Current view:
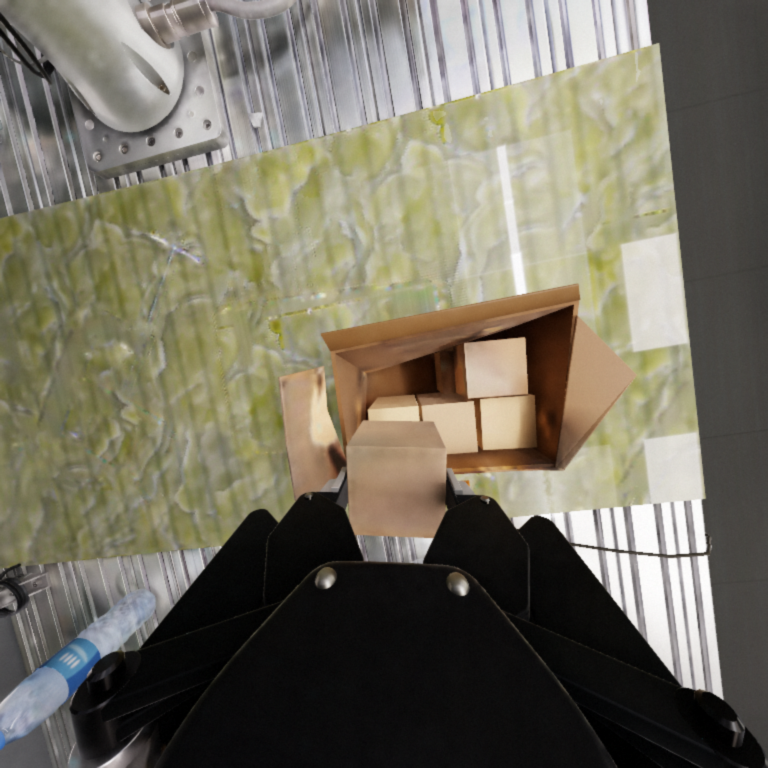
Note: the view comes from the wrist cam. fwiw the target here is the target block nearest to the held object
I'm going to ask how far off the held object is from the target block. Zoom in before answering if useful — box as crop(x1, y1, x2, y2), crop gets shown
crop(330, 400, 470, 540)
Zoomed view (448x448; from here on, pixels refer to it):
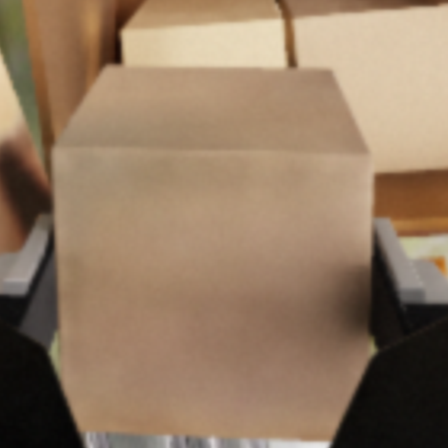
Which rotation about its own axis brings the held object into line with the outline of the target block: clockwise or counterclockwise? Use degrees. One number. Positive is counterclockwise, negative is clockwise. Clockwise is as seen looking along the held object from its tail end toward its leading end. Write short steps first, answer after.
Across its leading end, its midline runs from (106, 170) to (333, 175)
Matched to the target block, that would run from (107, 178) to (333, 167)
So it's rolled about 4° clockwise
So: 4
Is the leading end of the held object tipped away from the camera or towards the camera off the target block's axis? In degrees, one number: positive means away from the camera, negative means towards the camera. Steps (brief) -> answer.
If it were straight, the held object would be seen about 20° from end-on
It's seen about 24° from end-on
Its tail end leans 24 - 20 = 4° away from the camera, so its leading end points towards the camera
So: -4
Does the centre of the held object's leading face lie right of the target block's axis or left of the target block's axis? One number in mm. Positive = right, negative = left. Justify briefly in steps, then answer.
Leading end at (219, 172), target block at (207, 105)
Gap along the axis ≈ 68.6 mm
Pushed straight on, it lands at (223, 100)
Its miss has a component of 15.2 px right
Scale that way ≈ 2.91 px/mm
Offset = 15.2 / 2.91 = 5.2 mm
So: 5.2
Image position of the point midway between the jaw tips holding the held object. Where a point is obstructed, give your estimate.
(213, 250)
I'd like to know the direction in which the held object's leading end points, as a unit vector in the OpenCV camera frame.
[0.06, -0.14, 0.99]
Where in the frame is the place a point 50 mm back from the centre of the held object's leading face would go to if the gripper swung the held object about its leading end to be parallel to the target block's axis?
(213, 267)
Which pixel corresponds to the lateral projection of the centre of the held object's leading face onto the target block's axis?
(197, 179)
